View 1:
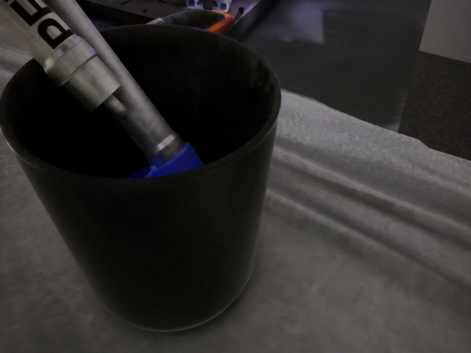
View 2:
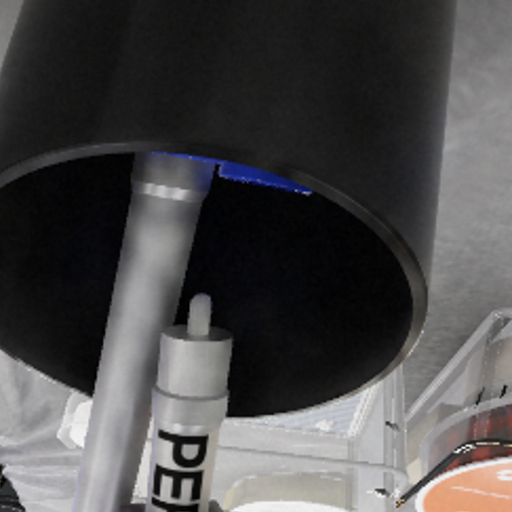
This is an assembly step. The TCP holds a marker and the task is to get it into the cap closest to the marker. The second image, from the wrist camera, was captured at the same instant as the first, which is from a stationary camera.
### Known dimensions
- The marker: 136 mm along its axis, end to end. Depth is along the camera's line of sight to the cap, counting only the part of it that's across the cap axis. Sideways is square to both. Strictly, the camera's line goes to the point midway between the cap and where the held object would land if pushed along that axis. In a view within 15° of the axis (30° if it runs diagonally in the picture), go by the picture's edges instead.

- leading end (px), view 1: (124, 115)
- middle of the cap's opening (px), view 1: (133, 180)
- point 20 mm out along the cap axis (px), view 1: (97, 132)
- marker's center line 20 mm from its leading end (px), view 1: (75, 66)
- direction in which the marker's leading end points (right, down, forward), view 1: [0.62, 0.68, 0.38]
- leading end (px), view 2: (202, 293)
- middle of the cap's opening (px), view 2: (264, 185)
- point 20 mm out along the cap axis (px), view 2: (231, 292)
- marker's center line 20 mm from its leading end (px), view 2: (190, 394)
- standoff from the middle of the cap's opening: 2.03 cm
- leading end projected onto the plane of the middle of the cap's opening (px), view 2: (235, 177)
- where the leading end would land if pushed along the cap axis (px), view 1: (159, 166)
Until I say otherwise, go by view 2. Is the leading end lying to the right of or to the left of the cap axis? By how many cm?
0.54 cm left
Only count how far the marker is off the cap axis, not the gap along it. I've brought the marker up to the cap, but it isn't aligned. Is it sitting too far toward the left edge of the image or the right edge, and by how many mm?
The left edge, 5.4 mm
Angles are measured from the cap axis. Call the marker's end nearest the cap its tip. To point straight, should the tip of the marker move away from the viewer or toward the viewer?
away
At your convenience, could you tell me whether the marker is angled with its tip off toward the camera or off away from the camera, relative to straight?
Toward
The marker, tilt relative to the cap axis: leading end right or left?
left
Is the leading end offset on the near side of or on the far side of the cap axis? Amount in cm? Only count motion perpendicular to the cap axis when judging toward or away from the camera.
1.00 cm to the near side
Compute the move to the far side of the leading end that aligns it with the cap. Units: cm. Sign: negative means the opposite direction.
1.00
